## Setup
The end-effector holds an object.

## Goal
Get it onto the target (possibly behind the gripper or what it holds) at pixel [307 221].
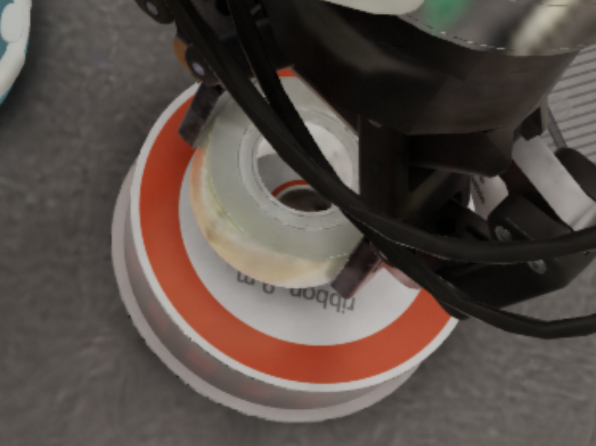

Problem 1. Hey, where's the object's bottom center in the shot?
(291, 200)

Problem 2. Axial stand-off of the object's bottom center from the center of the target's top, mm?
12.4 mm

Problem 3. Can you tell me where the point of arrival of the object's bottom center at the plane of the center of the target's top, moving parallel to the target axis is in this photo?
(278, 219)

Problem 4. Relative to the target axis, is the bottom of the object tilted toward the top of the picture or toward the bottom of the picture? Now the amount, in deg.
0 degrees

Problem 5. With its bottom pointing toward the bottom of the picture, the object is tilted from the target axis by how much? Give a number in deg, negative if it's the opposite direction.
0

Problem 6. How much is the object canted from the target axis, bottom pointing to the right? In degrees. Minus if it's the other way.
1

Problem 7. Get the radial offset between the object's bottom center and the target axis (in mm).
8.5
